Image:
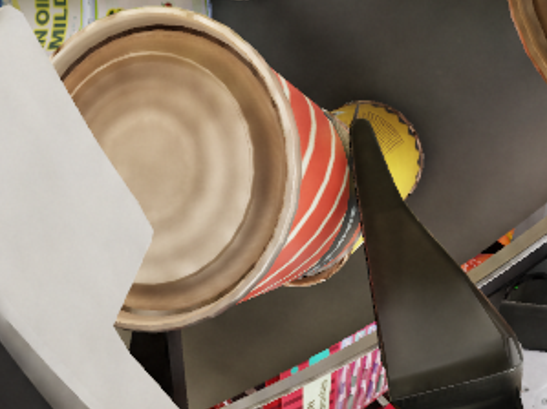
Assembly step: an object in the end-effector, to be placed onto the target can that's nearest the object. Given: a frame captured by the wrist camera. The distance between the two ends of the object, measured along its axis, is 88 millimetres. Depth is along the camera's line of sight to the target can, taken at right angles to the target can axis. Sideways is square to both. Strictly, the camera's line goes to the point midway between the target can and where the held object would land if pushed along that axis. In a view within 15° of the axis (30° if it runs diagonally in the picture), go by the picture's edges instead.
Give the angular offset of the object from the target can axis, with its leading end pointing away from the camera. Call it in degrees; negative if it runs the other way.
20.3
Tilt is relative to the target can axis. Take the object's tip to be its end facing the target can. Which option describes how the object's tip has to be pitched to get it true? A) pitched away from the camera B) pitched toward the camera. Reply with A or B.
B
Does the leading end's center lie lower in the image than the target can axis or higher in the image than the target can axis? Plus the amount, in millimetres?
6 mm higher
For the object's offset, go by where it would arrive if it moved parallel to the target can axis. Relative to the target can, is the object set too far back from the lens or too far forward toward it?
Too far forward toward the lens, 19 mm.
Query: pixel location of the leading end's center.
(282, 189)
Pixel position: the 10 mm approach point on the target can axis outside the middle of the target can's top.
(265, 225)
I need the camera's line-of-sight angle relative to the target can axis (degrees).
34.0
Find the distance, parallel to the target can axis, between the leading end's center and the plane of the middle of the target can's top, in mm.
19 mm
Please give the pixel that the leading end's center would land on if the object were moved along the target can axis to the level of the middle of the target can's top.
(310, 173)
